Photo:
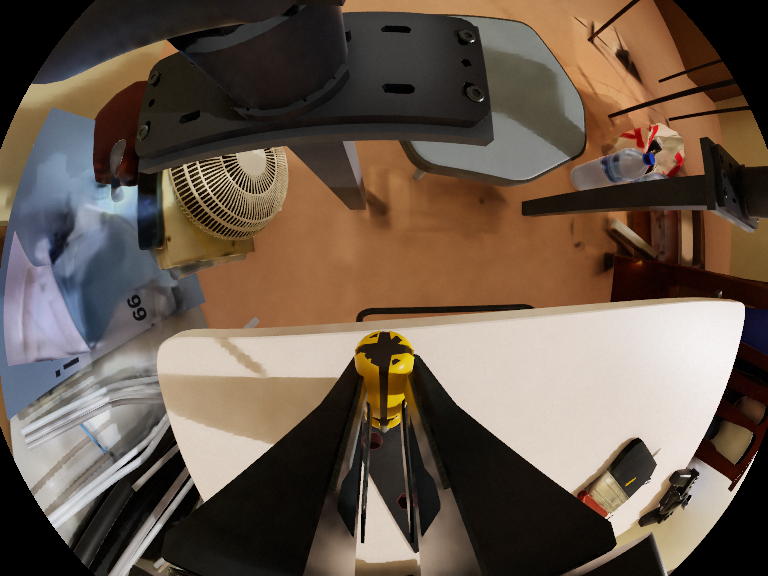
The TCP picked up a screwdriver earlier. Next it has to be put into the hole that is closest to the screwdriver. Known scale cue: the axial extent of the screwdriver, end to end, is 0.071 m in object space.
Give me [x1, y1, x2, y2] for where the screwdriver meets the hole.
[340, 380, 440, 480]
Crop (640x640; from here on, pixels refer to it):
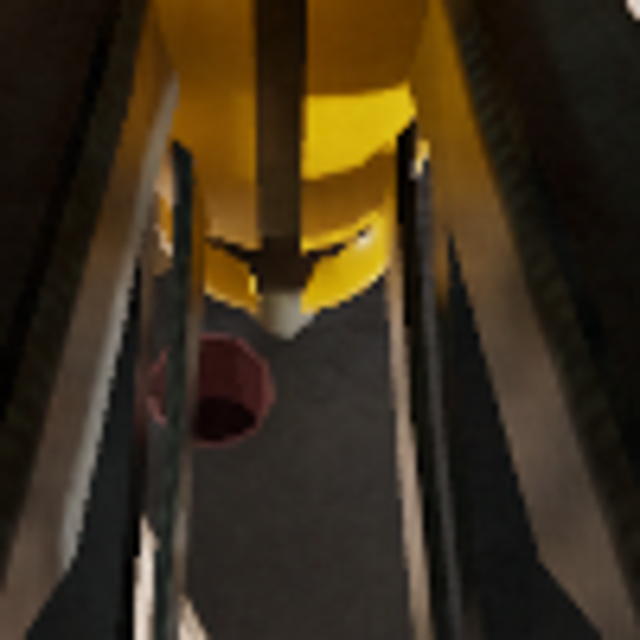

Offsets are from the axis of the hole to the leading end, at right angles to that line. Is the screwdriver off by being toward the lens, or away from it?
Away from the lens, 5.2 mm.

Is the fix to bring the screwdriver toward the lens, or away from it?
Toward the lens, 5.2 mm.

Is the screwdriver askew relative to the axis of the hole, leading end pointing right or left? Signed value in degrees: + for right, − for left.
+1

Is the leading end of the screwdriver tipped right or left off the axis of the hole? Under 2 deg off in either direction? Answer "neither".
neither

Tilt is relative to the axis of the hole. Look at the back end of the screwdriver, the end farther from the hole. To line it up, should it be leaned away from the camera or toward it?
Away

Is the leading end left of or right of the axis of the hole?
Right

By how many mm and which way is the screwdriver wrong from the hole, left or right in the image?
5.7 mm right
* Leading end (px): (282, 317)
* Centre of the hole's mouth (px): (210, 389)
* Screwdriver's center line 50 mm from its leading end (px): (278, 27)
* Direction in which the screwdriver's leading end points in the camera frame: [0.00, 0.73, 0.68]
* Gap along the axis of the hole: 1.7 mm
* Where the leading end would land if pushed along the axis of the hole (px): (282, 325)
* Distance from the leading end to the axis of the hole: 7.8 mm
